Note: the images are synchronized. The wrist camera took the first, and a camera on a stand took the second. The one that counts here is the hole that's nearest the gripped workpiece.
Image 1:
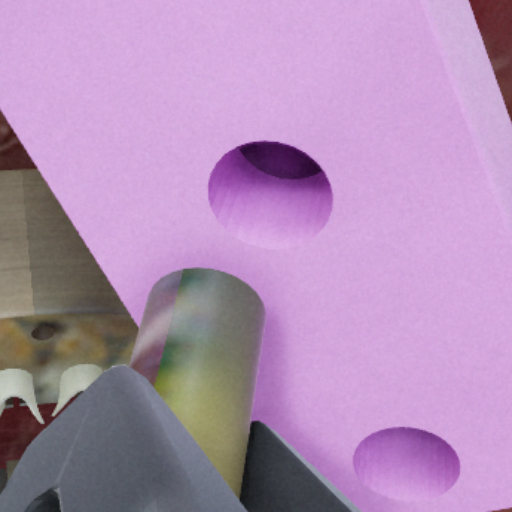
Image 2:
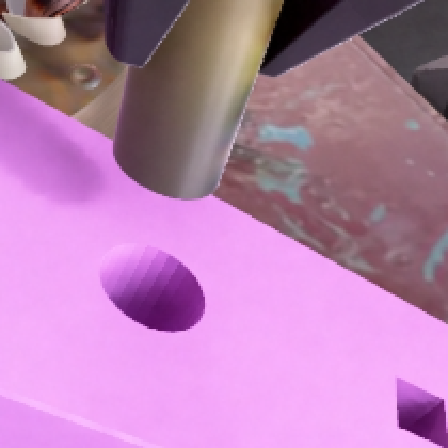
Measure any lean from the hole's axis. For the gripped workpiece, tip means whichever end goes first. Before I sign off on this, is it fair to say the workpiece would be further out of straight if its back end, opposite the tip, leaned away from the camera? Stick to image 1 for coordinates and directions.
Yes
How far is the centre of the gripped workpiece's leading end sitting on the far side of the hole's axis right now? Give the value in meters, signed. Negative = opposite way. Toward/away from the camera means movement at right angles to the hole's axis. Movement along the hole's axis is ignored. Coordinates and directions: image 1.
0.0086
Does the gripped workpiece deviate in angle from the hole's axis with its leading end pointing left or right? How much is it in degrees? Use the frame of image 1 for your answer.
left, 4°
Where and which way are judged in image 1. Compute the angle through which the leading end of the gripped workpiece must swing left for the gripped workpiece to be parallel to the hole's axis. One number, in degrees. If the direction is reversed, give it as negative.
-4
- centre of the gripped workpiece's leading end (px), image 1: (206, 309)
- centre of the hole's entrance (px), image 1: (269, 197)
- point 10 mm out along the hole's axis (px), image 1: (255, 246)
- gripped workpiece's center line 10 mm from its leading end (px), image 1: (191, 381)
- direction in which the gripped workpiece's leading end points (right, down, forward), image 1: [0.14, -0.69, 0.71]
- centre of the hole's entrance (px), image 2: (154, 286)
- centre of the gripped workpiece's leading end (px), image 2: (167, 164)
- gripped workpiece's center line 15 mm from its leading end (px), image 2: (200, 42)
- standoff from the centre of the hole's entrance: 0.0120 m
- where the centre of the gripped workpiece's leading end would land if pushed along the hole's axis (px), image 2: (133, 233)
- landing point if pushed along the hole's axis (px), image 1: (227, 247)
